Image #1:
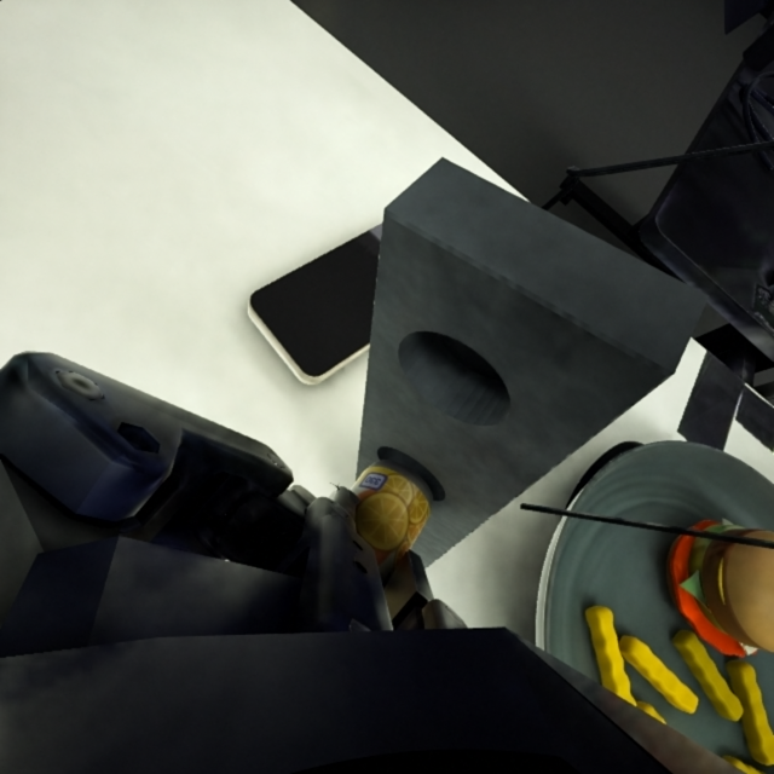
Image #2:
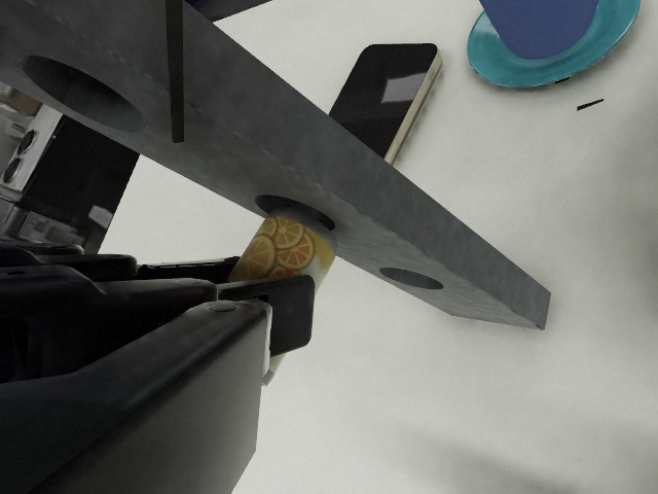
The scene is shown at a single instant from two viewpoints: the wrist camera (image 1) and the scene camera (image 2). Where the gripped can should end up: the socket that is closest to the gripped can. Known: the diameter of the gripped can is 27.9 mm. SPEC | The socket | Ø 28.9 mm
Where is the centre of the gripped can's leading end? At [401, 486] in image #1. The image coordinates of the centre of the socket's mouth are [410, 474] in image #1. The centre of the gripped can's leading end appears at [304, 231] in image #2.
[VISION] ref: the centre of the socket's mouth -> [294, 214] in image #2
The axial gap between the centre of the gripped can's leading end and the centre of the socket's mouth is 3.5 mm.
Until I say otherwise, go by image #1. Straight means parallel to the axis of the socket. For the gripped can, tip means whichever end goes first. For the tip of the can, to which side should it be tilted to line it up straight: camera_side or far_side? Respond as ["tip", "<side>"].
["tip", "camera_side"]
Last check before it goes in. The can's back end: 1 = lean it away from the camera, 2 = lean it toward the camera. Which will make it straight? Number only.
1
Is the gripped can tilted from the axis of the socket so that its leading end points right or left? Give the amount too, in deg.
2° left
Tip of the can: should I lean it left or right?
Right.
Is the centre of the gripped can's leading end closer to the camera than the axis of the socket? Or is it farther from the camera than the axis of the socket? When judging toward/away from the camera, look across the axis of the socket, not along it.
farther
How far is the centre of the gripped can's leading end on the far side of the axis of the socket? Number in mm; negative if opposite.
6.5
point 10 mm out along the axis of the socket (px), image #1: [393, 497]
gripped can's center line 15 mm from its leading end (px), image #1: [379, 518]
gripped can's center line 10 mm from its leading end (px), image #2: [291, 254]
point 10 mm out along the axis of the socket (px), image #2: [285, 241]
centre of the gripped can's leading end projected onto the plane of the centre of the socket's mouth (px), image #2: [307, 222]
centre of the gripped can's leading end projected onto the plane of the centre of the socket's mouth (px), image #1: [406, 478]
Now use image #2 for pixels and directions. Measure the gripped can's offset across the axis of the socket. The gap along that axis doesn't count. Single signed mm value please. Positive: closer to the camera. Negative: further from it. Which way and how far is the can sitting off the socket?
-4.0
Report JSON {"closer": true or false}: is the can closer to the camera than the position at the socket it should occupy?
{"closer": false}
